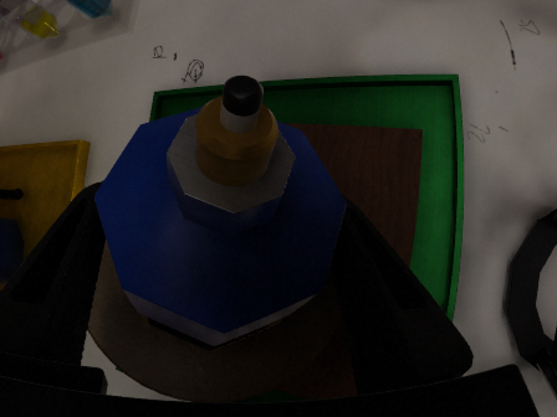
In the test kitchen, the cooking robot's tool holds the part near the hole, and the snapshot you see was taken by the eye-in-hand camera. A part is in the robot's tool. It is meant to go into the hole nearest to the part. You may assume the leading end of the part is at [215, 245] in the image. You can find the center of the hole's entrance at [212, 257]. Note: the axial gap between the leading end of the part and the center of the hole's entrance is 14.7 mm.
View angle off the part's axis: 21°
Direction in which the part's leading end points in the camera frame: [-0.02, 0.51, 0.86]
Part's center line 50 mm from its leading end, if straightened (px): [226, 182]
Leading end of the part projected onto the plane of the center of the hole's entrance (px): [213, 255]

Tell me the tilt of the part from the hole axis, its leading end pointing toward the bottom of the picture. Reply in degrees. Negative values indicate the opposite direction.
4

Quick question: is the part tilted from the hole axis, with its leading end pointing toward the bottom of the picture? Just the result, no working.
Yes

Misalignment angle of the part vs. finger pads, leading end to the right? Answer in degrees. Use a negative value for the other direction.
1

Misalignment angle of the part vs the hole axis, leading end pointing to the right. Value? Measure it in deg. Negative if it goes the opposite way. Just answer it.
-1
